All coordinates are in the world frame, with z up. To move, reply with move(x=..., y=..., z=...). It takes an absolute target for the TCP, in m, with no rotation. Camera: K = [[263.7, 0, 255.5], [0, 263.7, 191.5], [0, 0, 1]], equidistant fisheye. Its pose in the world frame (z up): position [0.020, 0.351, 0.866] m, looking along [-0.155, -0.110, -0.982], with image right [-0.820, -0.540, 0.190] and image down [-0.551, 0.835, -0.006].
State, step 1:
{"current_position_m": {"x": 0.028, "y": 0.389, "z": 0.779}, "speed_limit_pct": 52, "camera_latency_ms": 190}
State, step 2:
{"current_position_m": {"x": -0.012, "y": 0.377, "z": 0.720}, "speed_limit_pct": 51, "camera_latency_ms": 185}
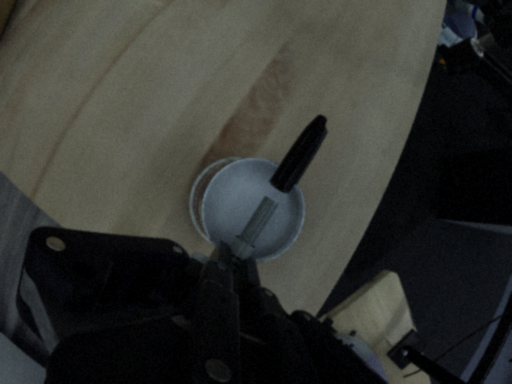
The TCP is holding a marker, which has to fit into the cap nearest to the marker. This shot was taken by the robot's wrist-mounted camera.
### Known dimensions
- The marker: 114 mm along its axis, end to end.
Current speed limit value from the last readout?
51%
